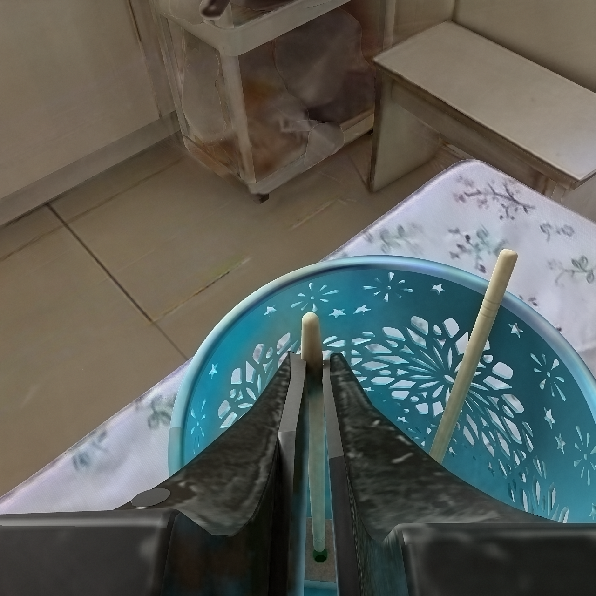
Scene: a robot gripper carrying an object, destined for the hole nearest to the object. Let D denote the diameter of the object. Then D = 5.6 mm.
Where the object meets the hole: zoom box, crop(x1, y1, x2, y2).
crop(260, 490, 360, 590)
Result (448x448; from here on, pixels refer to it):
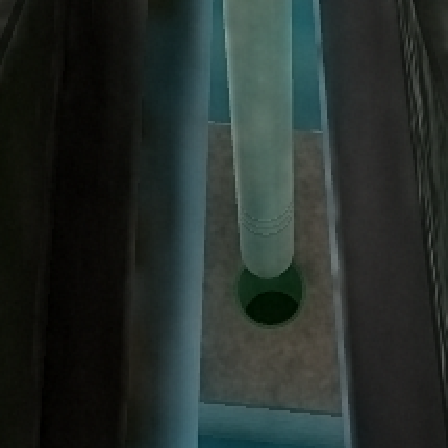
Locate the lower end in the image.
[267, 252]
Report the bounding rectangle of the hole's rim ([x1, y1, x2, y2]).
[237, 256, 302, 324]
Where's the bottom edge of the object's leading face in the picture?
[267, 280]
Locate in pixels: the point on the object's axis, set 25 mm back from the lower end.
[264, 188]
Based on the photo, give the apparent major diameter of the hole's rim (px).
69
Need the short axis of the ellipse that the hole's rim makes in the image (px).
64
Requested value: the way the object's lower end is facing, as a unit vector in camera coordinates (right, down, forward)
[0.04, 0.60, 0.80]
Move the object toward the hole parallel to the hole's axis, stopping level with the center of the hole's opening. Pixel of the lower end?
[267, 256]
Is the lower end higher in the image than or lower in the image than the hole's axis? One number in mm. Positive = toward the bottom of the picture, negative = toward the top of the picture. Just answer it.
-3.5
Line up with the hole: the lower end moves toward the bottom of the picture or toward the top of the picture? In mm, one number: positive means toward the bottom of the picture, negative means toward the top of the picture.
+3.5
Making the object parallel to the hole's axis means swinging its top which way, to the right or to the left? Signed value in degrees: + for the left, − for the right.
+0.9
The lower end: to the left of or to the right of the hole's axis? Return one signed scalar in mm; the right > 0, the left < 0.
-0.2
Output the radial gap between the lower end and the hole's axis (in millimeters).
3.5
